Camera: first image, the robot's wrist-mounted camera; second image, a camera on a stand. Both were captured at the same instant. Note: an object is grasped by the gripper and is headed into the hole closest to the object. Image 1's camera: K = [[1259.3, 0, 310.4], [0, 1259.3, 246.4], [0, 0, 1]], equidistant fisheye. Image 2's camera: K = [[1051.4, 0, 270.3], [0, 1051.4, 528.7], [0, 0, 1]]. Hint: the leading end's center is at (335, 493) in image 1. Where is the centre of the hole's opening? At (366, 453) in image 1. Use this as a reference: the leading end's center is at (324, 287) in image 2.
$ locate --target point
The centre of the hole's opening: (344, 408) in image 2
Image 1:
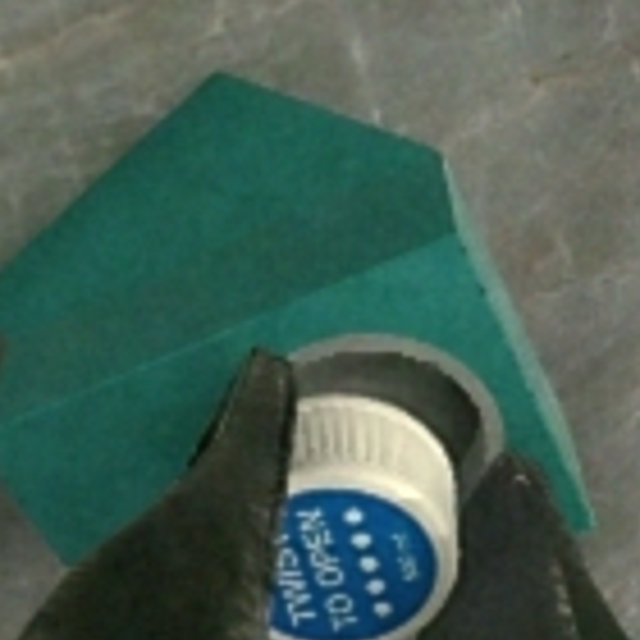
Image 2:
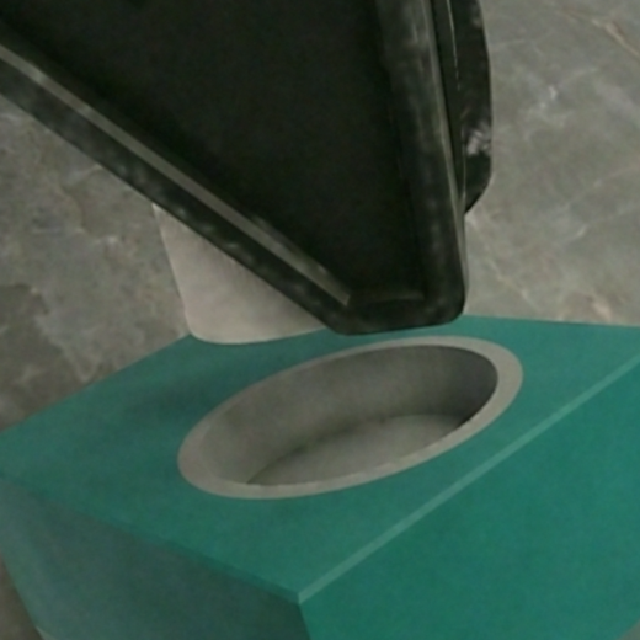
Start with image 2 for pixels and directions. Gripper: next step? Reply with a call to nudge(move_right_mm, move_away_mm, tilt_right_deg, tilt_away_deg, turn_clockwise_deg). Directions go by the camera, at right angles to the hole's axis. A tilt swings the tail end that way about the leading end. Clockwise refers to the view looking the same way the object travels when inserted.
nudge(-1.5, -4.7, 0, -1, 0)
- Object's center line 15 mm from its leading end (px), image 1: (334, 567)
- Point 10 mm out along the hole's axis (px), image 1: (368, 497)
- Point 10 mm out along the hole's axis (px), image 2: (320, 323)
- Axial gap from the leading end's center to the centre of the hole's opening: 12.3 mm
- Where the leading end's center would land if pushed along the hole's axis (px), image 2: (353, 390)
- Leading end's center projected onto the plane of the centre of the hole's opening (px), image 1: (335, 439)
